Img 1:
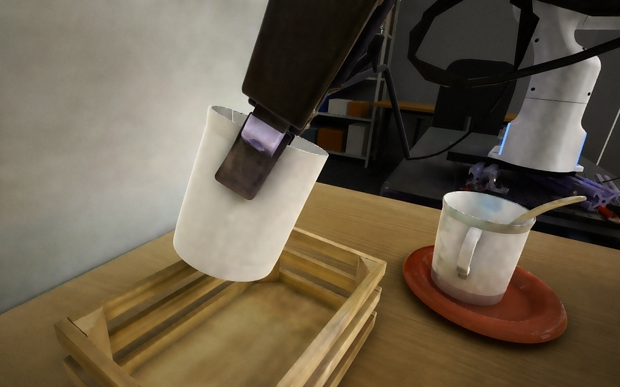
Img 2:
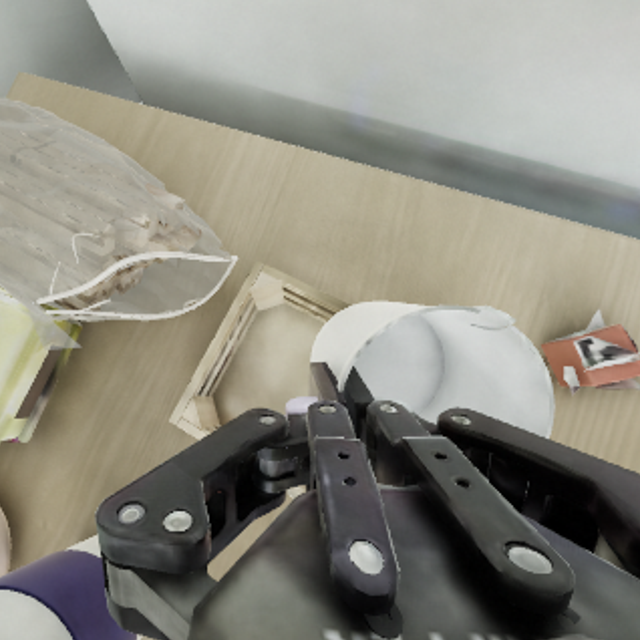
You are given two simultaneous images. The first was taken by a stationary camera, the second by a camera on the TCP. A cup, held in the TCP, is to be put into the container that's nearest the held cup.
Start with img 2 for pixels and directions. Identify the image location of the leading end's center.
(371, 361)

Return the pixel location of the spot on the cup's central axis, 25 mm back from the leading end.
(386, 372)

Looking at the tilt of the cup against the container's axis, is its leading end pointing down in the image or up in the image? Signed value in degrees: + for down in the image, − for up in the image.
-17.8

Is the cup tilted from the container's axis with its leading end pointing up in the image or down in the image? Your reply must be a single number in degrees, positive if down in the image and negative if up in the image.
-17.8

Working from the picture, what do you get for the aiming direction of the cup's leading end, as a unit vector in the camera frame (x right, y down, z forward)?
[0.04, -0.13, 0.99]

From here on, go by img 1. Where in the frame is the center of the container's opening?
(254, 286)

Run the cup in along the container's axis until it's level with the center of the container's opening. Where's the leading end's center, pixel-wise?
(225, 265)

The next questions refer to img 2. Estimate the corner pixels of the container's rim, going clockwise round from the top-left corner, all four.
(260, 270), (508, 391), (424, 566), (178, 417)

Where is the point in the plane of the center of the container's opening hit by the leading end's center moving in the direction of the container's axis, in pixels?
(367, 363)

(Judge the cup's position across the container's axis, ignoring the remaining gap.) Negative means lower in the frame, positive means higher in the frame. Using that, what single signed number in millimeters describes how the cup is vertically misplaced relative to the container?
+23 mm

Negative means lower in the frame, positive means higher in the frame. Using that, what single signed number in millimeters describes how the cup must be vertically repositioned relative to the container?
-23 mm

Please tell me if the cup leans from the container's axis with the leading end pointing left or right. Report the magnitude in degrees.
left, 6.2°

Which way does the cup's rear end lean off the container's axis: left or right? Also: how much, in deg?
right, 6.2°

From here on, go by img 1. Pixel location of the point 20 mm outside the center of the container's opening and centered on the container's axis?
(254, 258)

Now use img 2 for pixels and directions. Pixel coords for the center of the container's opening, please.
(334, 405)

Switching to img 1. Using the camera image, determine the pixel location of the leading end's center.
(225, 250)

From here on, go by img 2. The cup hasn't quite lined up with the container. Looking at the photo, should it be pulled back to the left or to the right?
It should be pulled back to the left.

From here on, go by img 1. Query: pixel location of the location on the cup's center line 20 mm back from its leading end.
(235, 223)
